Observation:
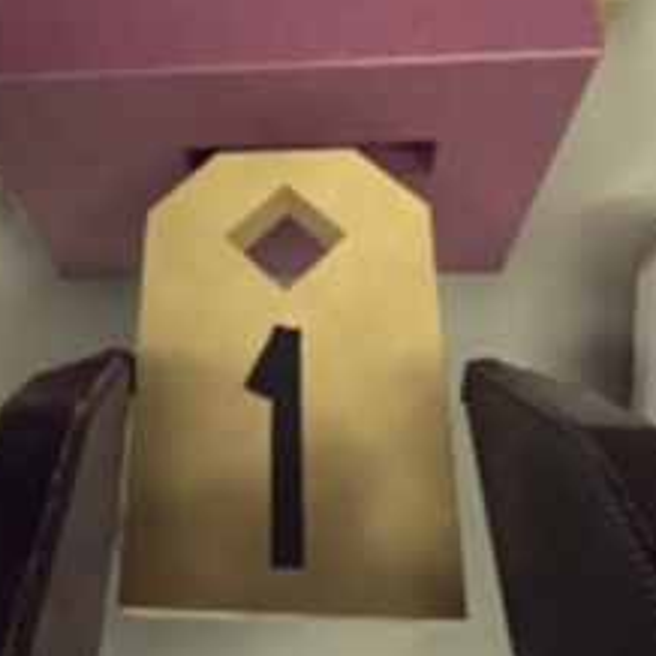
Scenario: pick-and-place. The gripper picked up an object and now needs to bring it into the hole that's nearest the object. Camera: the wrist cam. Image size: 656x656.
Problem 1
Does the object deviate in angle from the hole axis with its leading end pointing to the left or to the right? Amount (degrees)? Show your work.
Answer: Leading end at (285, 165)
50 mm back along its center line: (288, 548)
If it were straight, that would be at (291, 549)
The difference has a component of 2.9 px to the left
At about 9.12 px/mm, that's 2.9 / 9.12 = 0.3 mm
Its rear end leans asin(0.3 / 50) = 0° that way
Answer: 0°
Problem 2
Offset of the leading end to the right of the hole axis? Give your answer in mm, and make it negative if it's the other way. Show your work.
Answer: Leading end at (285, 165), hole at (308, 161)
Gap along the axis ≈ 7.4 mm
Pushed straight in, it lands at (285, 121)
Its miss has a component of 22.1 px to the left
Scale that way ≈ 6.88 px/mm
Offset = 22.1 / 6.88 = 3.2 mm
Answer: -3.2
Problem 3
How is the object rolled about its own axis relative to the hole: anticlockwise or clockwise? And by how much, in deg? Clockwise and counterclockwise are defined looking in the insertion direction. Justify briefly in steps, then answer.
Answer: Across its leading end, its midline runs from (209, 168) to (363, 163)
Matched to the hole, that would run from (209, 167) to (363, 164)
So it's rolled about 0°
Answer: 0°
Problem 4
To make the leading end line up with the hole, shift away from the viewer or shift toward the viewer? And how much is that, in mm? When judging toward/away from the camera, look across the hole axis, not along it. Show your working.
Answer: Leading end at (285, 165), hole at (308, 161)
Gap along the axis ≈ 7.4 mm
Pushed straight in, it lands at (285, 121)
Its miss has a component of 40.9 px toward the viewer
Scale that way ≈ 3.84 px/mm
Offset = 40.9 / 3.84 = 10.7 mm
Answer: Away, 10.7 mm
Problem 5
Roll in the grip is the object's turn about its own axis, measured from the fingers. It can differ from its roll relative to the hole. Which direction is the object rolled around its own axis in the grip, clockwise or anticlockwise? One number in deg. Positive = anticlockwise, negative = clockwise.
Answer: 6
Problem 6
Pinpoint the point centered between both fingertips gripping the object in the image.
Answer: (287, 391)
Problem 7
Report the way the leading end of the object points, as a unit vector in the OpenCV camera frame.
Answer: [0.04, -0.88, 0.47]
